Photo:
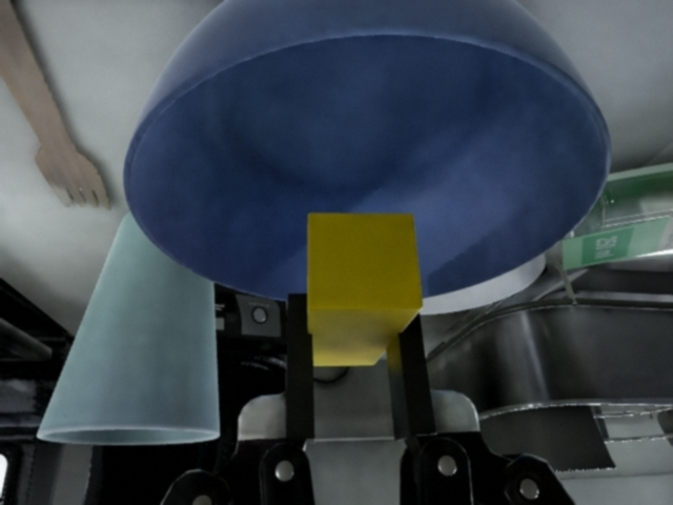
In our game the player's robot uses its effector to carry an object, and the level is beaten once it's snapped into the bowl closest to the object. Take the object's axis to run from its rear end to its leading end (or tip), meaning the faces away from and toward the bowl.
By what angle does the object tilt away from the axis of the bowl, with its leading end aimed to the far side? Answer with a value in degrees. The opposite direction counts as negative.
-4
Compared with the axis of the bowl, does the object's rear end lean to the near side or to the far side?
far side
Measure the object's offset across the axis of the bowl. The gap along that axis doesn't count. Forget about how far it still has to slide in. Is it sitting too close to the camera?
Yes
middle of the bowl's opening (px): (362, 225)
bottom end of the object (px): (347, 271)
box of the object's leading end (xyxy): [307, 211, 414, 306]
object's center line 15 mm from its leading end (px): (349, 316)
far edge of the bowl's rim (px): (364, 302)
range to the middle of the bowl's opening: 17.0 cm
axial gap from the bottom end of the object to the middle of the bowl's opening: 26.7 mm
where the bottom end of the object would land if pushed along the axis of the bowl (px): (344, 202)
